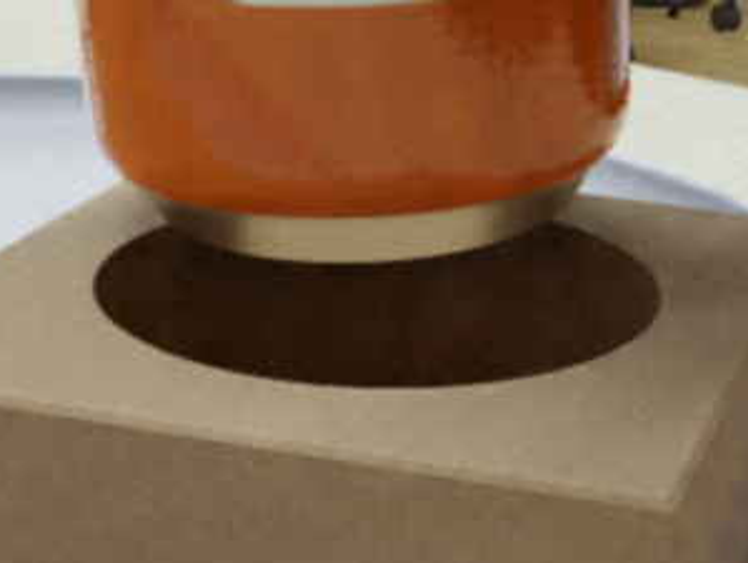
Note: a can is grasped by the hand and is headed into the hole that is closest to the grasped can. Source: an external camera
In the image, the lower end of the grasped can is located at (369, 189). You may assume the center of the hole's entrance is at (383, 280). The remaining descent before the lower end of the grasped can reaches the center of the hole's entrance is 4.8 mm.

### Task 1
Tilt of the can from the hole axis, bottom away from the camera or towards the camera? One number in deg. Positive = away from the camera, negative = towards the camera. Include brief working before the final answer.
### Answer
If it were straight, the can would be seen about 73° from end-on
It's seen about 71° from end-on
Its upper end leans 73 - 71 = 2° towards the camera, so its bottom points away from the camera
Answer: 2

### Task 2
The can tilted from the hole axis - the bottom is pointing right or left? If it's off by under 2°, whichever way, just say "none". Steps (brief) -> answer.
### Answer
Bottom at (369, 189)
10 mm back along its center line: (363, 99)
If it were straight, that would be at (369, 98)
The difference has a component of 6.0 px left
At about 9.38 px/mm, that's 6.0 / 9.38 = 0.6 mm
Its upper end leans asin(0.6 / 10) = 3° that way, so its bottom points right
Answer: right

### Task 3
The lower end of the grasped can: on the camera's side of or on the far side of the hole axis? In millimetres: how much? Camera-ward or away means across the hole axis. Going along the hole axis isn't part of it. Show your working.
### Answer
Bottom at (369, 189), hole at (383, 280)
Gap along the axis ≈ 4.8 mm
Pushed straight in, it lands at (369, 230)
Its miss has a component of 49.7 px away from the camera
Scale that way ≈ 3.02 px/mm
Offset = 49.7 / 3.02 = 16.5 mm
Answer: far side, 16.5 mm

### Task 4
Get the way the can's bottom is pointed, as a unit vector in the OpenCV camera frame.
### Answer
[-0.01, 0.85, 0.52]

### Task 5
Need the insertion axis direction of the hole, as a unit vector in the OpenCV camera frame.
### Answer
[-0.06, 0.88, 0.48]

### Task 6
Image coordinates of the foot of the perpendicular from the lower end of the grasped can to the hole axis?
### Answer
(383, 236)
